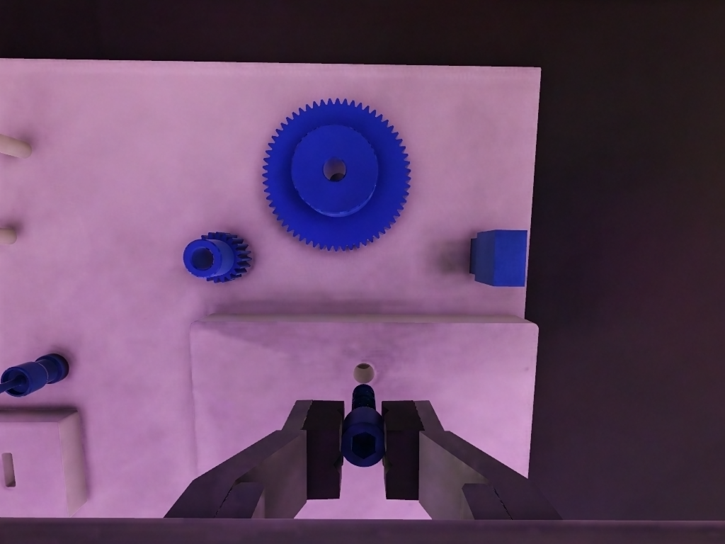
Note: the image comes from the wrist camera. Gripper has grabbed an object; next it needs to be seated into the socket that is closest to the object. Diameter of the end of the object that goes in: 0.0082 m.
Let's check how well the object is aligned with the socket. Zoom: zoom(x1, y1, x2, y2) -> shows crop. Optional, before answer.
zoom(270, 310, 420, 460)
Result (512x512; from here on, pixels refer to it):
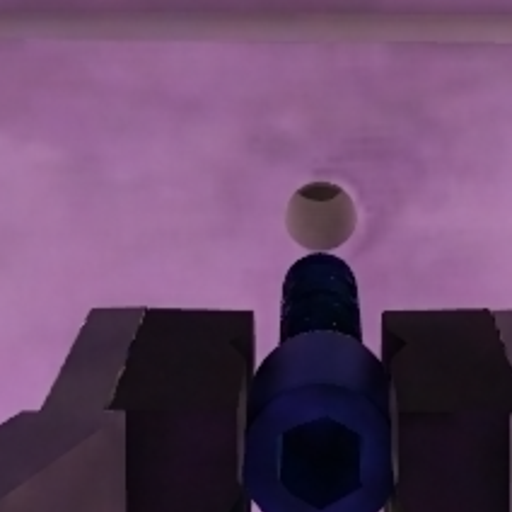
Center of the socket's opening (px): [320, 216]
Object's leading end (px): [319, 286]
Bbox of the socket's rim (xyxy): [285, 182, 355, 250]
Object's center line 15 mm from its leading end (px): [319, 369]
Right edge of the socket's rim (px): [356, 215]
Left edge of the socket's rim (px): [285, 217]
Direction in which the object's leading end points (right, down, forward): [0.01, -0.04, 1.00]
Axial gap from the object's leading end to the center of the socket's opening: 16 mm
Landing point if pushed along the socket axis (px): [317, 215]
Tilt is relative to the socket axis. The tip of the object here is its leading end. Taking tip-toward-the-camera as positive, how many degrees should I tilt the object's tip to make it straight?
3 degrees
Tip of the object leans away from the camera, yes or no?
Yes
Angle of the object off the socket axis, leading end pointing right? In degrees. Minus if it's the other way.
+1
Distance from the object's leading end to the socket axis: 0 mm
